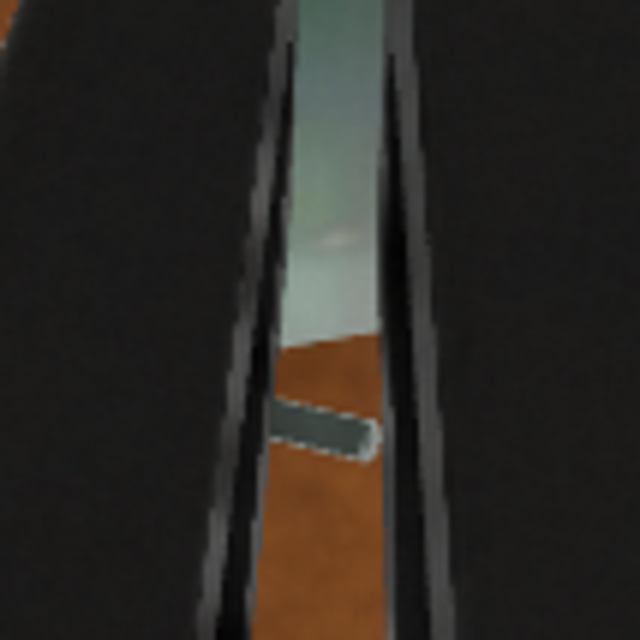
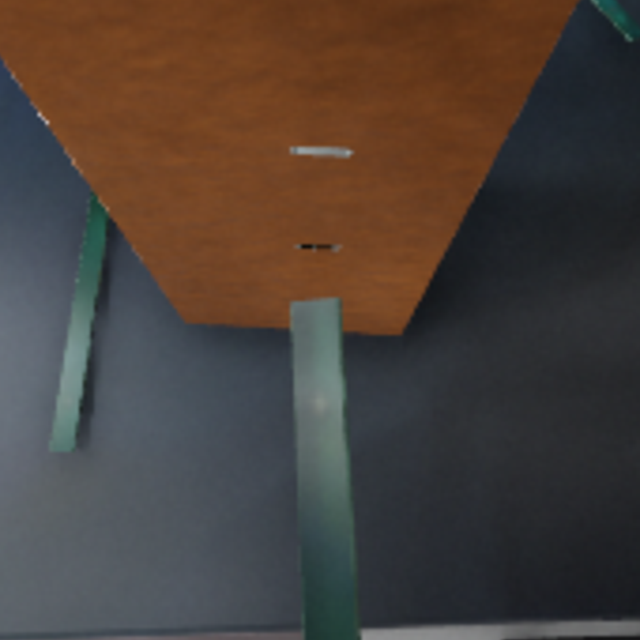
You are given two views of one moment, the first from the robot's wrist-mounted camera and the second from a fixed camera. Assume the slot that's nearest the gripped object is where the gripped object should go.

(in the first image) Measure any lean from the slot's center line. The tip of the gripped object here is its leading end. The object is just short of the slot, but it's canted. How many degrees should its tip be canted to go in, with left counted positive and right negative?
+6°
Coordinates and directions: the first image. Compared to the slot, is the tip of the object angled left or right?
Right.
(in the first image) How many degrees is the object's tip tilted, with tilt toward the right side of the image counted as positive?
6°
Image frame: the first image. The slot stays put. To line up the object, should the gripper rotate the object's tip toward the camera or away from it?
Rotate the tip 7° away from the camera.
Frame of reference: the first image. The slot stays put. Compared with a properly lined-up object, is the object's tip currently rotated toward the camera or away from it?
The tip is rotated 7° toward the camera.
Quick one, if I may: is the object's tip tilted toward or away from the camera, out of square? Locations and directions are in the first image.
Toward
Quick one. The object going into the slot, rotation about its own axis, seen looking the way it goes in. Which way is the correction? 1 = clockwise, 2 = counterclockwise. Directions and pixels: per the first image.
1
